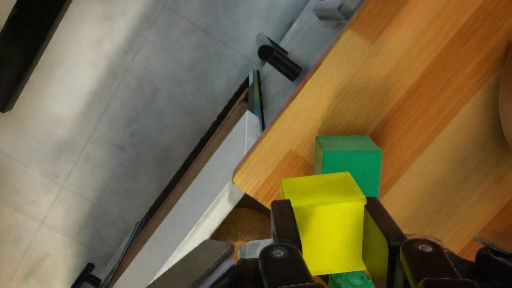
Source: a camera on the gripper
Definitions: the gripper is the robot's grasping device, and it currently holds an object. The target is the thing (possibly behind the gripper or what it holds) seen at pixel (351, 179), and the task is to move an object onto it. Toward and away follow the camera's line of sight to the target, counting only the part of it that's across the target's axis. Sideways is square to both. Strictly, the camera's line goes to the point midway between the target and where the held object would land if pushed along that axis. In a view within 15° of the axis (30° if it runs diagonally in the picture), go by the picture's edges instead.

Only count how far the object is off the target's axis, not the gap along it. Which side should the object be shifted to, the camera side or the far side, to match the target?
The far side, 9.5 mm.
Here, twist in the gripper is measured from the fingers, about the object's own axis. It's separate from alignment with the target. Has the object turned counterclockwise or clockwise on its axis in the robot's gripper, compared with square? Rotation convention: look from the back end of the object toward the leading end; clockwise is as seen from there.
counterclockwise
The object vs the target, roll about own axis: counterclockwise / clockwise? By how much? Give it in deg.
counterclockwise, 6°
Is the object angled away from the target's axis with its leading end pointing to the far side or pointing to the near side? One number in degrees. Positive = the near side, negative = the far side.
0
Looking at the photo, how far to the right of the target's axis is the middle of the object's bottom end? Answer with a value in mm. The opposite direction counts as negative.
-19.6
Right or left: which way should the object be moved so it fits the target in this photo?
right
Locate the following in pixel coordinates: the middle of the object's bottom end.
(316, 206)
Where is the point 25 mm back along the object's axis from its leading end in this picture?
(326, 234)
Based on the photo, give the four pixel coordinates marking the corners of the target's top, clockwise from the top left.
(323, 151), (382, 151), (378, 205), (321, 206)
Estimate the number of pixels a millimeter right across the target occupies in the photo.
2.0
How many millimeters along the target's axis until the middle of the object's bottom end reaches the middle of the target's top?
32.1 mm
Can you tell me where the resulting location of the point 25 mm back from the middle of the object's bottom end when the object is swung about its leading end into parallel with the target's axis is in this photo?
(325, 234)
